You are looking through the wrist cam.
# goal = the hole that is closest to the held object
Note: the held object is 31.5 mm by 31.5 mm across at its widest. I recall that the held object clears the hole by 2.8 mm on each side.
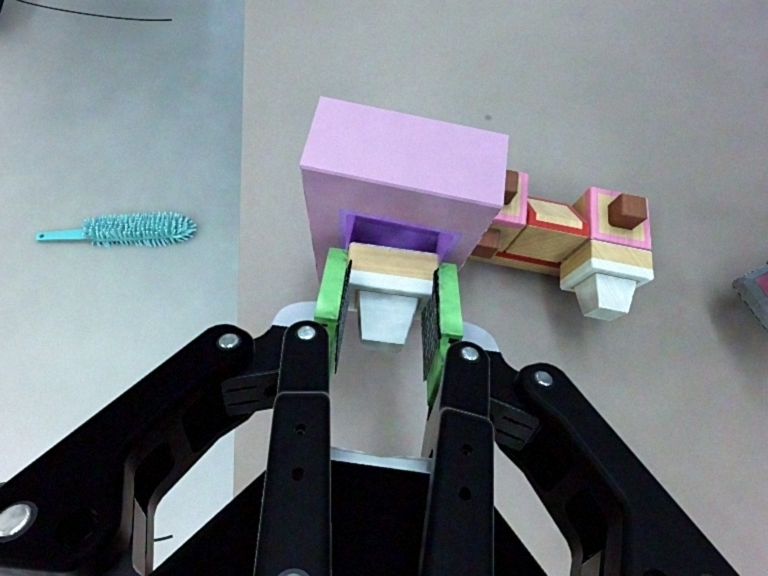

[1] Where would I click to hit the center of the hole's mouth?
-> [394, 248]

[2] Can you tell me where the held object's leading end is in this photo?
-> [390, 264]

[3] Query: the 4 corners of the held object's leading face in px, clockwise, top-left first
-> [349, 240], [440, 252], [424, 284], [349, 274]

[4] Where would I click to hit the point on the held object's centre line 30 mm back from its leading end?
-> [381, 341]

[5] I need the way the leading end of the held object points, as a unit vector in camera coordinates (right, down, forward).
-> [0.11, -0.93, 0.35]

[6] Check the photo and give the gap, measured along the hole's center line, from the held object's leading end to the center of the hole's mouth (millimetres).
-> 5.3 mm

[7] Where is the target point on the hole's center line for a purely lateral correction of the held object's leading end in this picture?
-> [391, 261]

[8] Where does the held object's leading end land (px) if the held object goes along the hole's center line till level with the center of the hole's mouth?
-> [393, 252]

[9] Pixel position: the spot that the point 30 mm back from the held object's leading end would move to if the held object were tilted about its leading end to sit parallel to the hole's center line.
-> [376, 340]

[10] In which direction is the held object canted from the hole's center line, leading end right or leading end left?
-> Left

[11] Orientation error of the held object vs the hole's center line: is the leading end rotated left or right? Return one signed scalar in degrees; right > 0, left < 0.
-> -4

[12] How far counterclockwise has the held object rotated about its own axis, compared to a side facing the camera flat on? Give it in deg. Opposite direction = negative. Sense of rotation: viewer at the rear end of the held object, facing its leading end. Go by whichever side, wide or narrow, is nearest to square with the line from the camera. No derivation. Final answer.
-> -3

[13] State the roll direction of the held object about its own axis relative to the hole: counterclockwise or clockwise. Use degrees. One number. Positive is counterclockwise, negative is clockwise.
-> 0

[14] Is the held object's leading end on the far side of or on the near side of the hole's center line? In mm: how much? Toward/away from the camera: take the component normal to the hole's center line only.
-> Far side, 3.3 mm

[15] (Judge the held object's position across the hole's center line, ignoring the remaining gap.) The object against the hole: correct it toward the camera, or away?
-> toward the camera

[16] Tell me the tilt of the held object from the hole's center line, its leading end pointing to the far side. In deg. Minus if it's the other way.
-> -1

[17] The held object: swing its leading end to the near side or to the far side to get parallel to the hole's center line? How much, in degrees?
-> Far side, 1 degree
